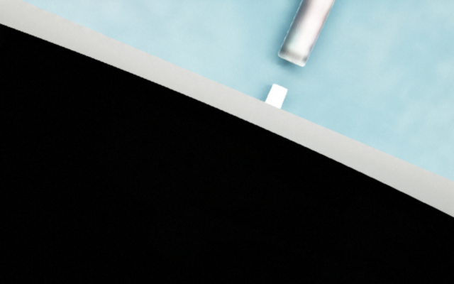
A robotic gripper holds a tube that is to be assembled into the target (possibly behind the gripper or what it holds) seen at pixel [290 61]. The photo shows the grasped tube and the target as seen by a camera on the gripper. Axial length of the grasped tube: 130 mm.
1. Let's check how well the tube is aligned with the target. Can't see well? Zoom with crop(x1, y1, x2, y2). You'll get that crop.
crop(250, 30, 350, 130)
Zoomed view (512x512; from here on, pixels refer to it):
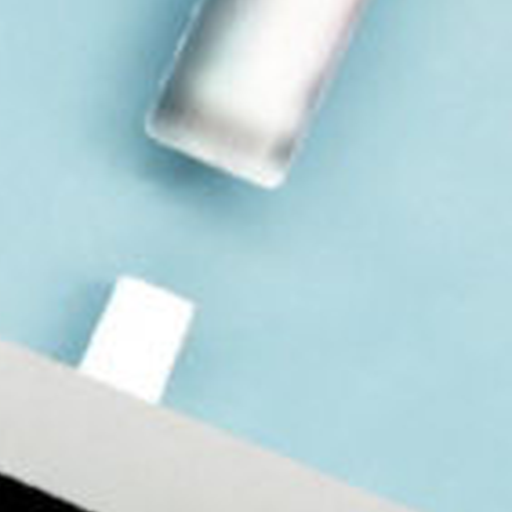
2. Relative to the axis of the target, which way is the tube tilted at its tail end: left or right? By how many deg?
Right, 2°
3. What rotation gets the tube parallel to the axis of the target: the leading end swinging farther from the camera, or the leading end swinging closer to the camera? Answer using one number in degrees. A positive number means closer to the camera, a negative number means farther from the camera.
8
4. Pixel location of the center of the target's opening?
(208, 161)
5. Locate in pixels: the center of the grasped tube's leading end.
(157, 290)
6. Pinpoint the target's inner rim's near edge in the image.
(207, 162)
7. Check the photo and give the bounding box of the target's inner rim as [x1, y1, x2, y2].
[151, 135, 266, 186]
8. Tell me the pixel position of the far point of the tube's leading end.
(156, 293)
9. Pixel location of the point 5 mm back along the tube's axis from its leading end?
(132, 351)
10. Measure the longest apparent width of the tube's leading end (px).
79 px
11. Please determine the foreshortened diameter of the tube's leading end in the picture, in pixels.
5 px
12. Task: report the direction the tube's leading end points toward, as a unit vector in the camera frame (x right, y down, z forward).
[0.38, -0.92, -0.09]
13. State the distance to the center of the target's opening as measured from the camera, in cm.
18.2 cm
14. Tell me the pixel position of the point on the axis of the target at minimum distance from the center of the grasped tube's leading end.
(149, 290)
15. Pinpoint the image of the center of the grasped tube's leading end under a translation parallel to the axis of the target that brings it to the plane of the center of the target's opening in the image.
(216, 163)
